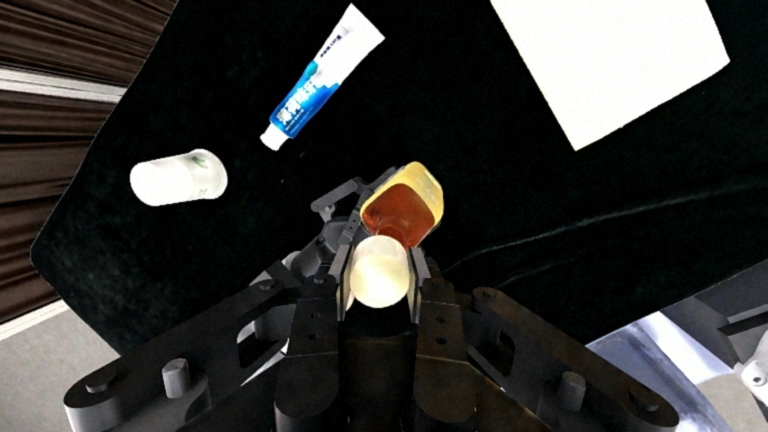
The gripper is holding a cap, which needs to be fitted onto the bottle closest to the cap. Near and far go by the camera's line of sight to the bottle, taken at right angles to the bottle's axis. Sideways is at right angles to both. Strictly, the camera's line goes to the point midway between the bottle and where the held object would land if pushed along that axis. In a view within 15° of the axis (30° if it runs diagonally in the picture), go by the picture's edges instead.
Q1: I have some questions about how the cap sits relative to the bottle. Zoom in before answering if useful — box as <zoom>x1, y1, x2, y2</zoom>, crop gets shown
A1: <zoom>340, 190, 440, 290</zoom>
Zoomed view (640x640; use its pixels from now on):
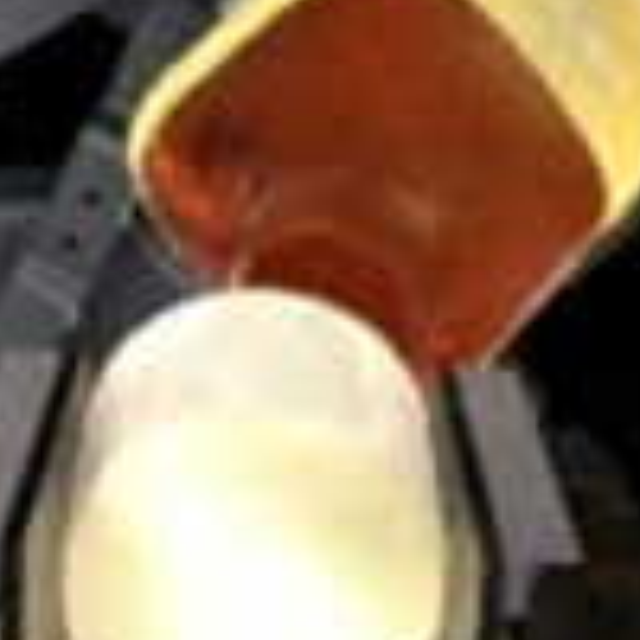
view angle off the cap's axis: 25°
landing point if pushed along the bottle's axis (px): (316, 327)
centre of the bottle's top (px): (315, 329)
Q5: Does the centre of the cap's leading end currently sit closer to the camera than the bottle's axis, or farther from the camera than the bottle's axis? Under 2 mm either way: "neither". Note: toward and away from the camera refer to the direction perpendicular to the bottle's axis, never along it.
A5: neither
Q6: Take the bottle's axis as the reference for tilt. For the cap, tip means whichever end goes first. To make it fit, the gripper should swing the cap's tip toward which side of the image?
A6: Right
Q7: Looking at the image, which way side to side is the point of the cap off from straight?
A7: Left
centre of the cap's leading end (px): (260, 449)
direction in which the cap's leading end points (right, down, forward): [0.00, -0.28, 0.96]
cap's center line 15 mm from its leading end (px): (257, 528)
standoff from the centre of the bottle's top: 31.1 mm
